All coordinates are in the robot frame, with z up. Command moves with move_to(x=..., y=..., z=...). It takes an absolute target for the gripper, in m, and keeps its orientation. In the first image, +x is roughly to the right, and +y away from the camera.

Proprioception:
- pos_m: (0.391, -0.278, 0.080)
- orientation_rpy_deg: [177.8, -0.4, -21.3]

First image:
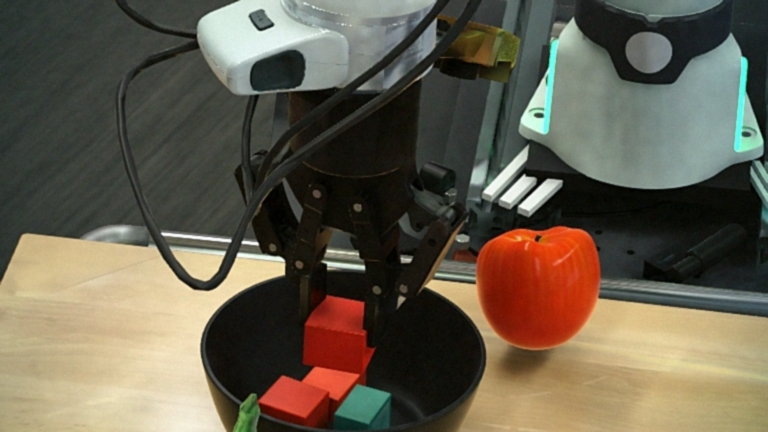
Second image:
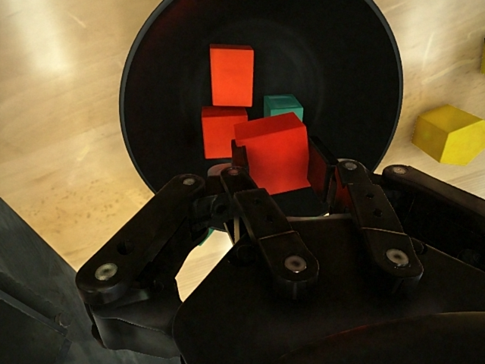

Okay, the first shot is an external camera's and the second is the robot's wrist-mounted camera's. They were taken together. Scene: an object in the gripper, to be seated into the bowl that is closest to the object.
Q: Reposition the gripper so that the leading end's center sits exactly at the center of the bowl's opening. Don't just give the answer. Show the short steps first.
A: Now at (0.391, -0.278, 0.080)
Move by (0.001, 0.009, -0.001)
x: 0.391 + 0.001 = 0.392
y: -0.278 + 0.009 = -0.269
z: 0.080 - 0.001 = 0.079
So: move_to(x=0.392, y=-0.269, z=0.079)

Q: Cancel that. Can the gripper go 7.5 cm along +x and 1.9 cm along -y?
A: move_to(x=0.466, y=-0.297, z=0.080)
